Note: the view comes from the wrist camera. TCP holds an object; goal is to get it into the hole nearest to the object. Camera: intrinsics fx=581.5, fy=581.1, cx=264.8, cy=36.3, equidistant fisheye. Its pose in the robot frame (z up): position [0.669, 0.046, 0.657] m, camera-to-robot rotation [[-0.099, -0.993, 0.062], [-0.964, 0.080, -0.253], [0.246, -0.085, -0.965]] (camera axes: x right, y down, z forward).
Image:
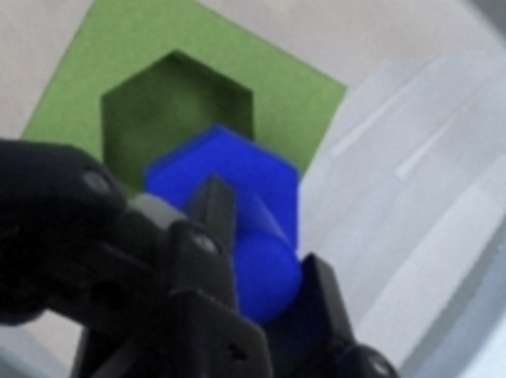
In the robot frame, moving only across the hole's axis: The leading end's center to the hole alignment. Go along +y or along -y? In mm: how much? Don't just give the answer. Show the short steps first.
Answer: Move right ≈ -11.3 mm, along [-0.10, -0.99, 0.00]
Move down in the image ≈ -19.6 mm, along [-0.99, 0.10, 0.00]
y: -11.3 × -0.99 + -19.6 × 0.1 = 9.2 mm
Answer: 9.2 mm +y

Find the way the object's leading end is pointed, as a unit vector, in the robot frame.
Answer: [0.11, -0.05, -0.99]

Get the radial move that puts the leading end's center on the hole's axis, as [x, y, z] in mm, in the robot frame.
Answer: [20.7, 9.3, 0.0]

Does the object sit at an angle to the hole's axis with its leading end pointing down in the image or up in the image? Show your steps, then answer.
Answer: Leading end at [218, 203]
50 mm back along its center line: [247, 271]
If it were straight, that would be at [257, 247]
The difference has a component of 24.3 px down in the image
At about 4.25 px/mm, that's 24.3 / 4.25 = 5.7 mm
Its tail end leans asin(5.7 / 50) = 7° that way, so its leading end points up in the image
Answer: up

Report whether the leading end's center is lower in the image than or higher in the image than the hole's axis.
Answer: lower

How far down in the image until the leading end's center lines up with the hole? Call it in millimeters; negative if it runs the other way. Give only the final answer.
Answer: -19.6

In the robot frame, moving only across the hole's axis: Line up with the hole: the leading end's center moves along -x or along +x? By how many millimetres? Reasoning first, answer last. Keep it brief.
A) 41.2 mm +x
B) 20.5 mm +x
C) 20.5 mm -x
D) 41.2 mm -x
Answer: Move right ≈ -11.3 mm, along [-0.10, -0.99, 0.00]
Move down in the image ≈ -19.6 mm, along [-0.99, 0.10, 0.00]
x: -11.3 × -0.1 + -19.6 × -0.99 = 20.5 mm
Answer: B
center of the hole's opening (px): [178, 138]

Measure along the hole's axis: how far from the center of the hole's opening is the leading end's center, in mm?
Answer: Can't tell exactly when looking along the axis: probably 0 to 17 mm. A side view would help.
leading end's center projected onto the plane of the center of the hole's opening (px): [216, 200]
